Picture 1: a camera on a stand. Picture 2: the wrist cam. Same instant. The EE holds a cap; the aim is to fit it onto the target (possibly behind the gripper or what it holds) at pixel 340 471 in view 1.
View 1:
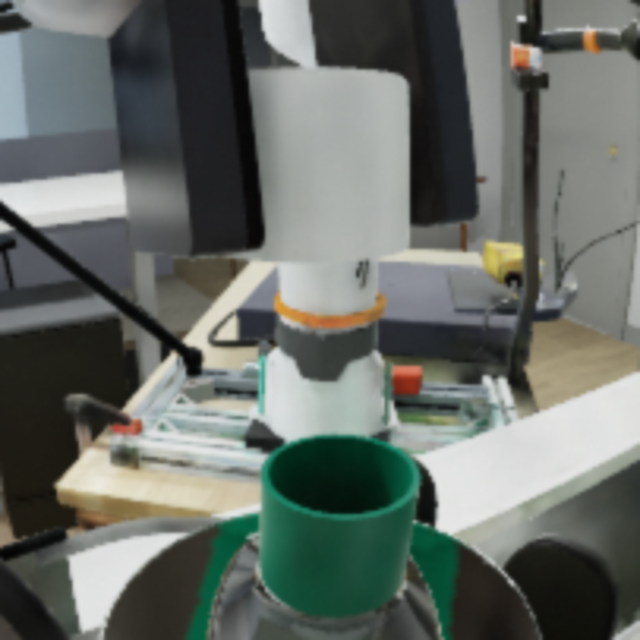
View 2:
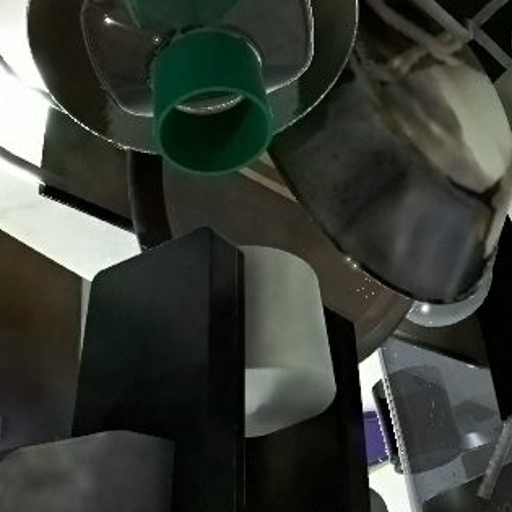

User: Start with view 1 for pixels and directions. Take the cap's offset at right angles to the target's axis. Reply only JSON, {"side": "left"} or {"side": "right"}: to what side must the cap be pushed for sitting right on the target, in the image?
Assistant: {"side": "right"}

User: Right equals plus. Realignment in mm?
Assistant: 5.1 mm

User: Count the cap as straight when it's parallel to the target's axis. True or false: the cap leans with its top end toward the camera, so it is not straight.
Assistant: False

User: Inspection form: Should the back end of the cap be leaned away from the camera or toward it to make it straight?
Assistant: The back end should be leaned 3° toward the camera.
